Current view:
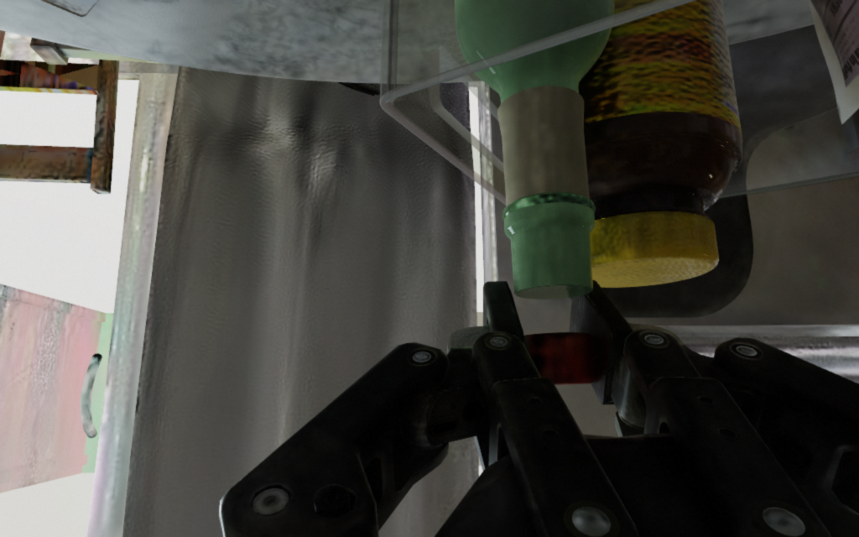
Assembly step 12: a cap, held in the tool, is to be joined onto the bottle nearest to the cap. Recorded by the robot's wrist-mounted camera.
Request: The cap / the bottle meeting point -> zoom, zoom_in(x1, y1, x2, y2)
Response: zoom_in(490, 270, 650, 430)
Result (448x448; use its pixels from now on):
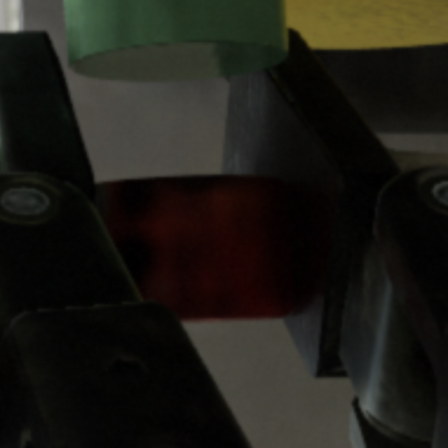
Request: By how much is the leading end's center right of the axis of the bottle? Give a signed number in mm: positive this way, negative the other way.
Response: -2.0
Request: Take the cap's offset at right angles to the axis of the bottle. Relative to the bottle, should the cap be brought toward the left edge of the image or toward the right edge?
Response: It should be brought toward the right edge.
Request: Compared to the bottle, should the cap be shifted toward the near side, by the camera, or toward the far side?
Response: Toward the near side, 4.9 mm.
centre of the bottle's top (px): (177, 63)
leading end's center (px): (164, 188)
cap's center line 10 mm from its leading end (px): (172, 288)
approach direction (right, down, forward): [-0.01, -0.97, 0.23]
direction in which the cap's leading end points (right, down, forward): [-0.03, -0.97, 0.23]
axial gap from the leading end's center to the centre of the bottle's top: 11.9 mm
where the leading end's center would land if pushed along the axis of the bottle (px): (157, 73)
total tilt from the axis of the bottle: 1°
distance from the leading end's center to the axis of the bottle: 5.3 mm
